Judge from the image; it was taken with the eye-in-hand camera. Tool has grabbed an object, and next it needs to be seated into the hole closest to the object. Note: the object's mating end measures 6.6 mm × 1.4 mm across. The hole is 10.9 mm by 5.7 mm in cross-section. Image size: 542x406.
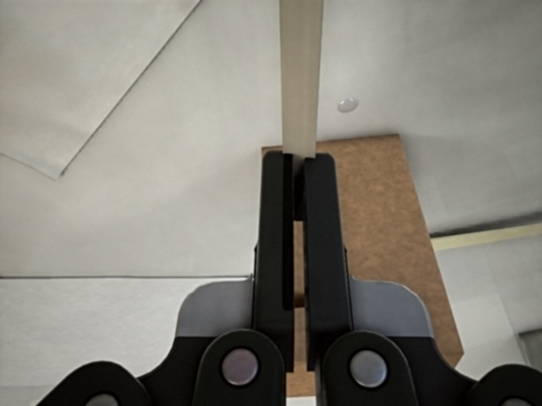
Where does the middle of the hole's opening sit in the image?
(304, 298)

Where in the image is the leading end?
(298, 219)

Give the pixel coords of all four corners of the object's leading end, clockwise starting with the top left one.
(286, 216), (309, 218), (309, 222), (286, 220)

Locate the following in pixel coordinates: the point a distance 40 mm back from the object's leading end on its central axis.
(300, 70)

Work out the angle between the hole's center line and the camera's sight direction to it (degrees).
26°

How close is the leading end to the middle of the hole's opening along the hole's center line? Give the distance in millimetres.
33.7 mm

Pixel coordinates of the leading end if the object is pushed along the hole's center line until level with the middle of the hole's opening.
(305, 285)

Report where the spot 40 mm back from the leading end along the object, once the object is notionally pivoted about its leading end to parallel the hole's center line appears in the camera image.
(281, 79)

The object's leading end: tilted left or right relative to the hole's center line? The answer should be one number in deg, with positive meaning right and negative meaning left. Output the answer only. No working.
-5

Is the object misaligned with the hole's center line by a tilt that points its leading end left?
yes

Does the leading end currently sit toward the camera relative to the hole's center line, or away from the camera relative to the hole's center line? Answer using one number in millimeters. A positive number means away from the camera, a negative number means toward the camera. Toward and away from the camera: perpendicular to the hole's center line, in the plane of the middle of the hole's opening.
4.0

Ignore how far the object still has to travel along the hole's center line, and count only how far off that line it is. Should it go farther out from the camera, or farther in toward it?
Farther in toward the camera, 4.0 mm.

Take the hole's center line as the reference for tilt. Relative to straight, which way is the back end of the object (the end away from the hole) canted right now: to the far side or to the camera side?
Far side

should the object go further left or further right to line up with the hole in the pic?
further left

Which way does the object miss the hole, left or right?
right

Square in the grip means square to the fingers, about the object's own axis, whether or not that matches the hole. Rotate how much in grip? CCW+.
+6°

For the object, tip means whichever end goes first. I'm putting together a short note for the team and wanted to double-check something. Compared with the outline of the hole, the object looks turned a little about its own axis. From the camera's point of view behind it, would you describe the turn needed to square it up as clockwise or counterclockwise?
Counterclockwise

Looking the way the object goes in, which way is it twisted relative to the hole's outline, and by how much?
Clockwise, 9°
